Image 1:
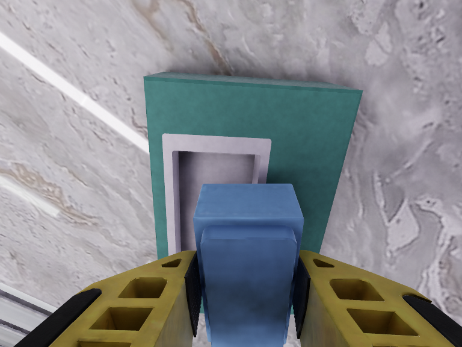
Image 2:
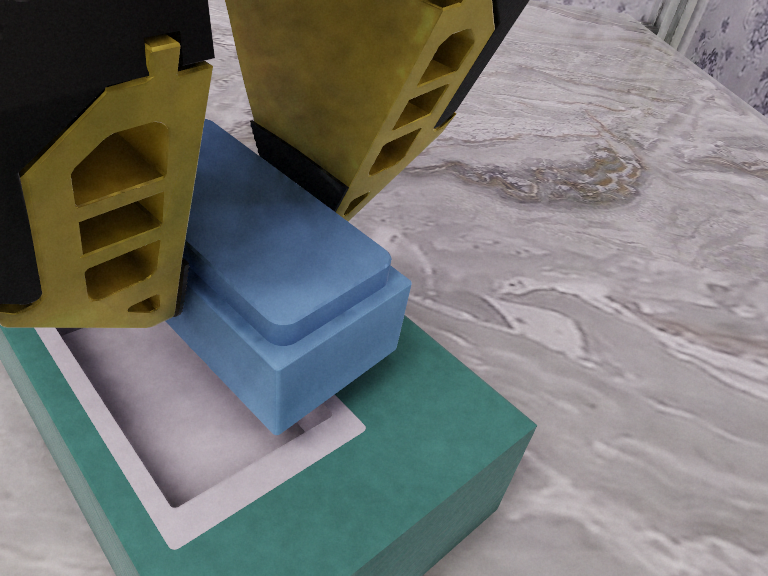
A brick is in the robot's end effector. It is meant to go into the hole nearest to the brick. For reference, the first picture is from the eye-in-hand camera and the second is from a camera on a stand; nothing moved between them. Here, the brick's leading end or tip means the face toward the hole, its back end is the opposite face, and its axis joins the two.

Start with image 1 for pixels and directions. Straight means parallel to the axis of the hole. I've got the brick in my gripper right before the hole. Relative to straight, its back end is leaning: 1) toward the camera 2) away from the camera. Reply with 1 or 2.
2

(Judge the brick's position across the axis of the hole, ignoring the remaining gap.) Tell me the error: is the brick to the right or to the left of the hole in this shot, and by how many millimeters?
To the right, 13 millimeters

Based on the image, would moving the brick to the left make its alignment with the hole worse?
No

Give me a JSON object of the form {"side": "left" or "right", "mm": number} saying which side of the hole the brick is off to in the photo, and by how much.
{"side": "right", "mm": 13}

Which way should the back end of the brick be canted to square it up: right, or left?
It should be canted right.

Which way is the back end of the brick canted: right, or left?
It's canted left.

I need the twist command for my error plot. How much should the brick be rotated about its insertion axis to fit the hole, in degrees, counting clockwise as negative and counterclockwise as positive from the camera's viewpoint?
-5°

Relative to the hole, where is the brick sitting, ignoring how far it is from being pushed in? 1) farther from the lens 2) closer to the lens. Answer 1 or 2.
1
